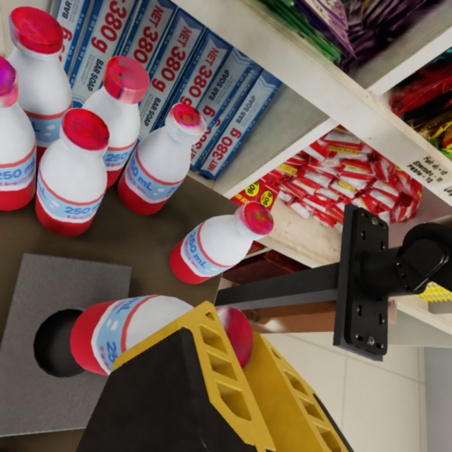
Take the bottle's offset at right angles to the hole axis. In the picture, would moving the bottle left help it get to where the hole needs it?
Yes

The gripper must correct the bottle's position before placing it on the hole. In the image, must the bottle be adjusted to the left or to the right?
To the left

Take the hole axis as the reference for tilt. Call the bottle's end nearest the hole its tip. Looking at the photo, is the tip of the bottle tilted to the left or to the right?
To the left.

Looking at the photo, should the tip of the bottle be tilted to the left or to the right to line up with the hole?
To the right.

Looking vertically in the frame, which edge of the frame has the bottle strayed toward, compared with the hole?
The top edge

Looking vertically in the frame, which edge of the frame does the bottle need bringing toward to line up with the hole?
The bottom edge
